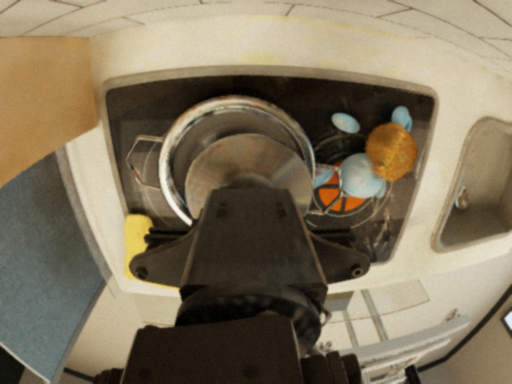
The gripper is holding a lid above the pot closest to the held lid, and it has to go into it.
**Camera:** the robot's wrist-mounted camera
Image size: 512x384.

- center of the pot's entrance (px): (234, 178)
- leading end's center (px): (248, 196)
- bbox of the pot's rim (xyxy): [167, 108, 304, 233]
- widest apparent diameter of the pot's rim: 137 px
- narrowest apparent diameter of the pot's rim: 124 px
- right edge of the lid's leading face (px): (311, 198)
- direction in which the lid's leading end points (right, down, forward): [-0.03, -0.49, 0.87]
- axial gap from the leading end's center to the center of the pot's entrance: 3.4 mm
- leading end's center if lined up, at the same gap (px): (234, 180)
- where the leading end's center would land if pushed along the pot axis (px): (248, 193)

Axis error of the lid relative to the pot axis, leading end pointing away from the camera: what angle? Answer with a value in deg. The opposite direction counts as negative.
-1

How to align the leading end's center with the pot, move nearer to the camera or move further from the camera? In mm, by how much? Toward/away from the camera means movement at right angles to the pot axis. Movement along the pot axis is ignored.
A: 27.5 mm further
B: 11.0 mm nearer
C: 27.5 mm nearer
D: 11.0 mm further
B
